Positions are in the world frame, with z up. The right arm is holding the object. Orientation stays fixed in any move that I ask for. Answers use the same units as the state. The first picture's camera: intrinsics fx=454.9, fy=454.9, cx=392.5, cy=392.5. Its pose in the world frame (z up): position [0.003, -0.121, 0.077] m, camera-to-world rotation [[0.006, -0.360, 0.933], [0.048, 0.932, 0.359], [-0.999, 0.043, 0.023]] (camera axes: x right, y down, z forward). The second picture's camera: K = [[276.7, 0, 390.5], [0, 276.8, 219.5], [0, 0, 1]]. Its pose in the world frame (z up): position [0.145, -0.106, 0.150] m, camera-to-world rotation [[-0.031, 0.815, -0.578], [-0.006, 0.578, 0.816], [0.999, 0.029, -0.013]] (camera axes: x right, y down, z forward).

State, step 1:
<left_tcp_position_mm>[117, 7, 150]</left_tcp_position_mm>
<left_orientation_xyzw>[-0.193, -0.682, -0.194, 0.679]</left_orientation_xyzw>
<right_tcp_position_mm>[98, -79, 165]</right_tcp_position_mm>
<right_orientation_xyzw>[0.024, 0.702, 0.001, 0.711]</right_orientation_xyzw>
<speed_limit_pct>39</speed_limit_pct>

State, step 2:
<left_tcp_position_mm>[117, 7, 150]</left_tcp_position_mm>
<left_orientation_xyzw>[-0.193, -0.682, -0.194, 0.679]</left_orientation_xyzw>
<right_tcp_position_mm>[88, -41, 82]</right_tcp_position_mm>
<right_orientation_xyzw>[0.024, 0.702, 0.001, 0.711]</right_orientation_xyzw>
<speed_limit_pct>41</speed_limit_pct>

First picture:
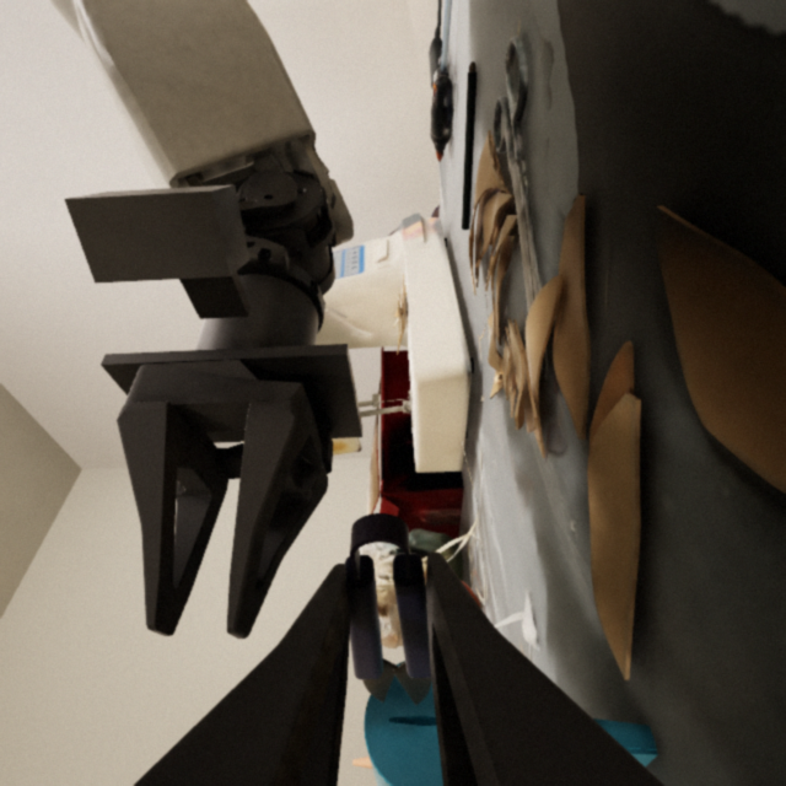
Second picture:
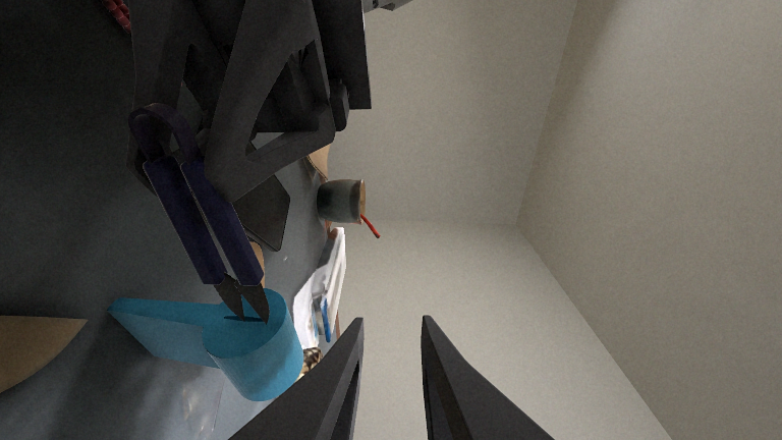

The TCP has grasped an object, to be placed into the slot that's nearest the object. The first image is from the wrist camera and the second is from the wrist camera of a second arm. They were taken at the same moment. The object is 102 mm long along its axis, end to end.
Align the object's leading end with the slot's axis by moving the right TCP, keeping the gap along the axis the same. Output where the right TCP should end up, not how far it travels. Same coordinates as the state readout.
[84, -40, 74]
